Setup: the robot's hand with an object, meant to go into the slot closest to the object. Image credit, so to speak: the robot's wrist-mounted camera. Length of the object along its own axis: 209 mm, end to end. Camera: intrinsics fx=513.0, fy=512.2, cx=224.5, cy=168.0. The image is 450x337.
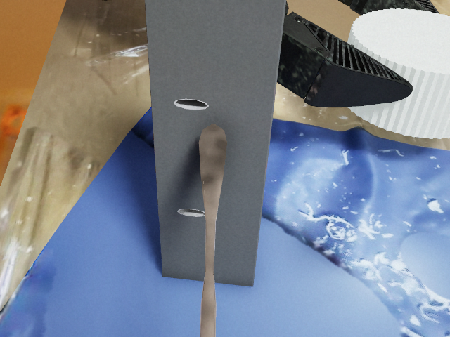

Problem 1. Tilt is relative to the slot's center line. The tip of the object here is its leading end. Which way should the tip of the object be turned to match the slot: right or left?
Right
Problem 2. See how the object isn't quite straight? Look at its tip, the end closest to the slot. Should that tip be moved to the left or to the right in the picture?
Right
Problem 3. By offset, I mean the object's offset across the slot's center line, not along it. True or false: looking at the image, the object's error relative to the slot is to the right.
True
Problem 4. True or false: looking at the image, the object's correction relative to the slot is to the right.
False
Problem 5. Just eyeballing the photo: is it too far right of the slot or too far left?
It's too far right.
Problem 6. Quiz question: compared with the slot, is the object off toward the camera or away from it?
Away from it
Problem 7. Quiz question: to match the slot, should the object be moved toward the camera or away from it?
Toward it
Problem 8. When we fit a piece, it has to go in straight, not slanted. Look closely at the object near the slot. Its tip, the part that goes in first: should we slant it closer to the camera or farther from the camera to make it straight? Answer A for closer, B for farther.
B
